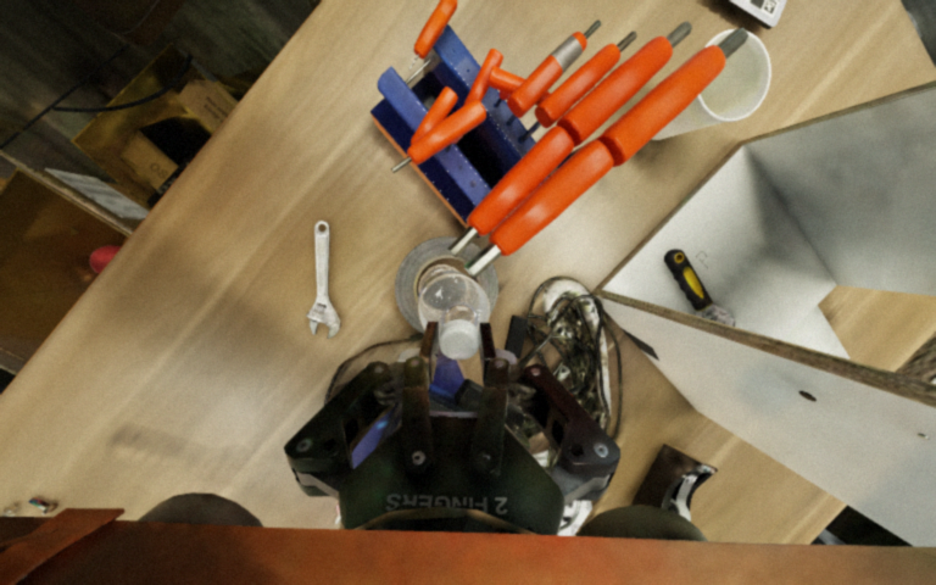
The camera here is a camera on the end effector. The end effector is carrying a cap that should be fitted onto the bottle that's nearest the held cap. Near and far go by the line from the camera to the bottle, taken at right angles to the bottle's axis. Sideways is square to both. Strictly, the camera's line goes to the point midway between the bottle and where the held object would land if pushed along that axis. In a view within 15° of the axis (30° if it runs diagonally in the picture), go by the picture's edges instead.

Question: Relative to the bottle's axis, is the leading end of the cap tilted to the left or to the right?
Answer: Right

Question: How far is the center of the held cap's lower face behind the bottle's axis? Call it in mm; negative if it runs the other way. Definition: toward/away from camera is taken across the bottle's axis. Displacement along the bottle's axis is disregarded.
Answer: 0.4

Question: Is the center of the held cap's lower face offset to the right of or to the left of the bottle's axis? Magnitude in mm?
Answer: 4.8 mm left

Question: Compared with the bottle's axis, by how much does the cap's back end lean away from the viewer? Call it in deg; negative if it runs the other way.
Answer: 20.2

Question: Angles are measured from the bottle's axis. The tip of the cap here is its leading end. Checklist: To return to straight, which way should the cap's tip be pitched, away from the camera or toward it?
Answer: The tip should be pitched 20.2° away from the camera.
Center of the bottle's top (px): x=461, y=321
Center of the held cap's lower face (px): x=459, y=335
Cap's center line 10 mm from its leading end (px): x=459, y=345

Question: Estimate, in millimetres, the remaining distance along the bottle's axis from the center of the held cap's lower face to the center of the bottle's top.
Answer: Unclear at this size: about 22 to 47 mm. A closer look would help.
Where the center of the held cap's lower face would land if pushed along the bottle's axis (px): x=455, y=324
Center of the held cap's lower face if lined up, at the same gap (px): x=465, y=331
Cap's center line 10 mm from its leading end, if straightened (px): x=461, y=339
